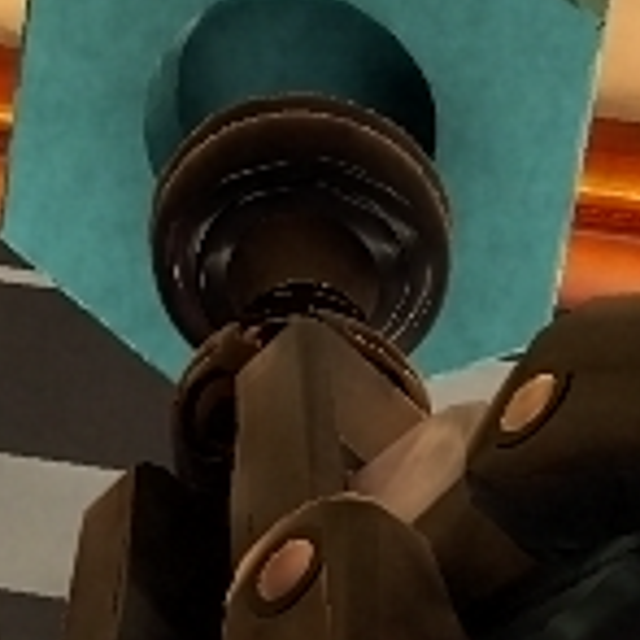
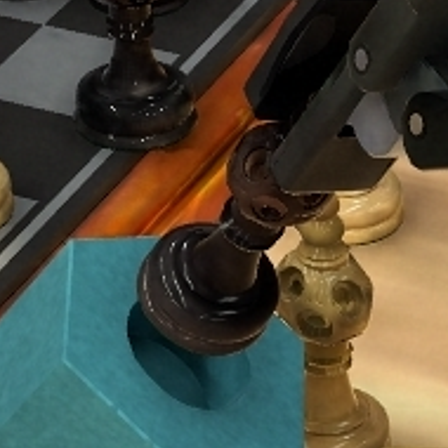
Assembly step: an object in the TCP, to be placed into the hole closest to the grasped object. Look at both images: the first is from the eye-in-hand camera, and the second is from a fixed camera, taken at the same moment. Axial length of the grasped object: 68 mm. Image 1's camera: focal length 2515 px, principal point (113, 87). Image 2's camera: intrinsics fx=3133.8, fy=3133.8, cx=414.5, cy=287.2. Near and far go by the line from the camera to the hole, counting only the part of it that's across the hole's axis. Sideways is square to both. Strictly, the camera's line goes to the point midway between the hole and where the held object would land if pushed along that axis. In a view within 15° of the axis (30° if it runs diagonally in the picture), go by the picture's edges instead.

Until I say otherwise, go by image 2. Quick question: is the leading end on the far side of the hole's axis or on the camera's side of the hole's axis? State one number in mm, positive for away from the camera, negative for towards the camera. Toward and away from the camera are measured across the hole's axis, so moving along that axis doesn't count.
-4
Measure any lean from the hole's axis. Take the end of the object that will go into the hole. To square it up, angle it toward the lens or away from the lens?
Toward the lens
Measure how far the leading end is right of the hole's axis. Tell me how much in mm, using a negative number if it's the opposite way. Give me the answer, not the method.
-5
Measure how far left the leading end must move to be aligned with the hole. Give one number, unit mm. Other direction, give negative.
-5
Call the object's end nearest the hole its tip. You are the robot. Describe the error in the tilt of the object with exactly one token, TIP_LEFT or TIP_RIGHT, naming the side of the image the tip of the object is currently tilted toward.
TIP_RIGHT
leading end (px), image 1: (299, 229)
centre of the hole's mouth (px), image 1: (288, 134)
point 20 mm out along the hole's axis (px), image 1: (252, 180)
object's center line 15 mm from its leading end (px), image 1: (300, 296)
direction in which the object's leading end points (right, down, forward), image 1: [0.07, -0.34, 0.94]
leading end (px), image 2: (201, 299)
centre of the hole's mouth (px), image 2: (189, 349)
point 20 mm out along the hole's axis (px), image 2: (242, 293)
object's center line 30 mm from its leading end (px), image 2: (256, 212)
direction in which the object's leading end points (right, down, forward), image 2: [-0.40, 0.56, 0.73]
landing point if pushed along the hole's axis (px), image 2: (160, 342)
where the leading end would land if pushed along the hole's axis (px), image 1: (324, 191)
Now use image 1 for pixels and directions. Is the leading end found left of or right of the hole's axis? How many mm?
right, 4 mm
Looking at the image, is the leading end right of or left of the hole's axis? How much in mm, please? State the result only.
right, 4 mm
